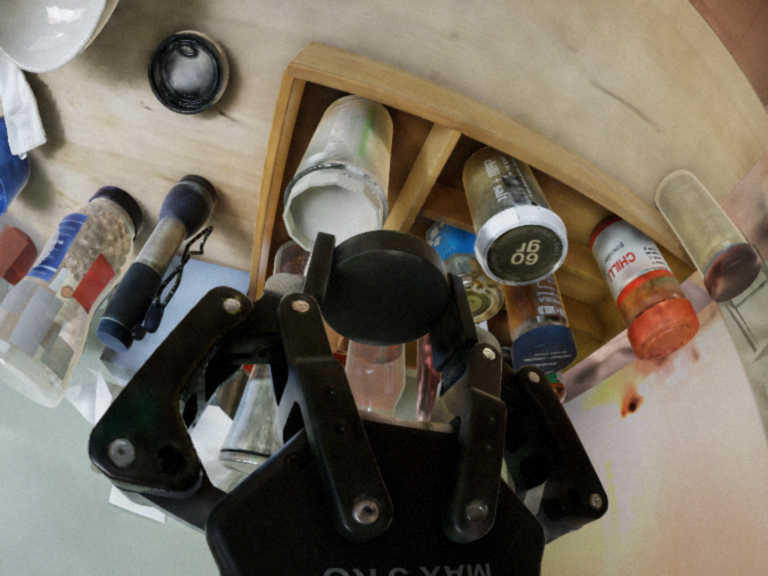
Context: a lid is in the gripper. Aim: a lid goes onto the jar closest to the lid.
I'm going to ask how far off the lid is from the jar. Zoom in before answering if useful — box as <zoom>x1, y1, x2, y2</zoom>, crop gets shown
<zoom>190, 70, 560, 440</zoom>
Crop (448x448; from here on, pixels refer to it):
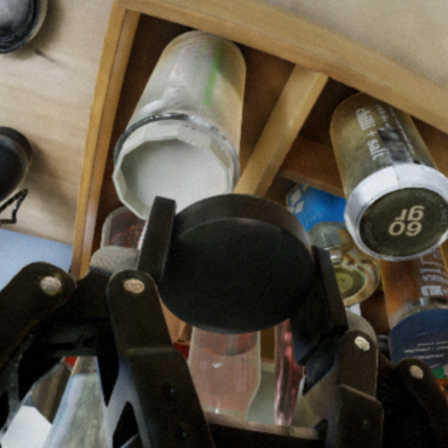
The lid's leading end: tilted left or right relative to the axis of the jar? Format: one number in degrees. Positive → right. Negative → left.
-3
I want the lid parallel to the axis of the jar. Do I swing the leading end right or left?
Right
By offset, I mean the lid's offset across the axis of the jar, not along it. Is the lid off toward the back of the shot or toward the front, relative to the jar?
Toward the back
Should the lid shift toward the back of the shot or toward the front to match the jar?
Toward the front
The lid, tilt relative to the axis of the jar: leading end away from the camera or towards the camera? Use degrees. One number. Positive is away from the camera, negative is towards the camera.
8
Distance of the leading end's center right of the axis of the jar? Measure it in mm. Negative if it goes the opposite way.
25
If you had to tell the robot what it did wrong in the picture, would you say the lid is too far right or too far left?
I'd say it's too far right.
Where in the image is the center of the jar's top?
(171, 185)
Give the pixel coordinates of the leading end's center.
(234, 258)
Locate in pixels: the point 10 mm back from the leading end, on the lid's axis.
(235, 279)
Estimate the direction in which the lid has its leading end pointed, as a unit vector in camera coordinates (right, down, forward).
[-0.02, -0.67, 0.75]
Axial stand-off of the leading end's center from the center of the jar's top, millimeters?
27 mm
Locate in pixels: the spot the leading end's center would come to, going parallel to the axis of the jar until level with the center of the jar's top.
(238, 203)
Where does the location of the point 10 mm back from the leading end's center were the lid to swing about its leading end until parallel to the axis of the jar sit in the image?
(232, 282)
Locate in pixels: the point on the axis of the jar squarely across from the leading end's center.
(158, 239)
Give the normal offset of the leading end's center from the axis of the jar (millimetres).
25
